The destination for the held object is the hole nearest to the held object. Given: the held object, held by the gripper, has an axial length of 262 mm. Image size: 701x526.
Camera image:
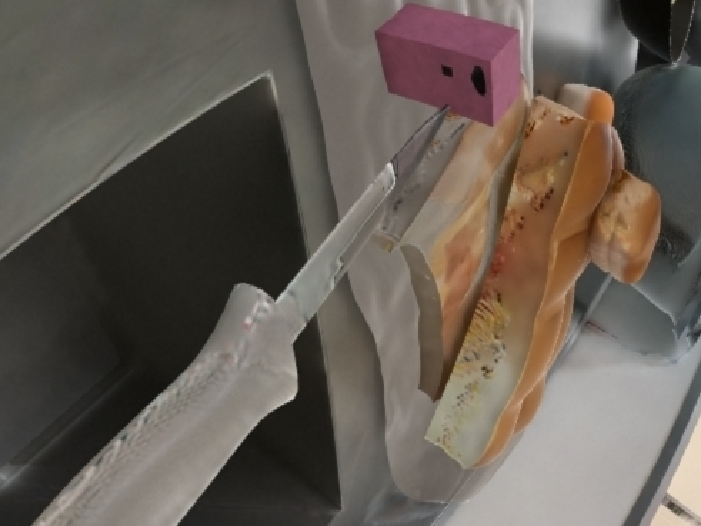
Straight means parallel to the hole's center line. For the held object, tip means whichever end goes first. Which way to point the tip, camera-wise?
Toward the camera.
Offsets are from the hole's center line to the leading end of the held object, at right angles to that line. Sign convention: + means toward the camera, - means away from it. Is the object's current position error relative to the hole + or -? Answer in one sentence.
The error is +.
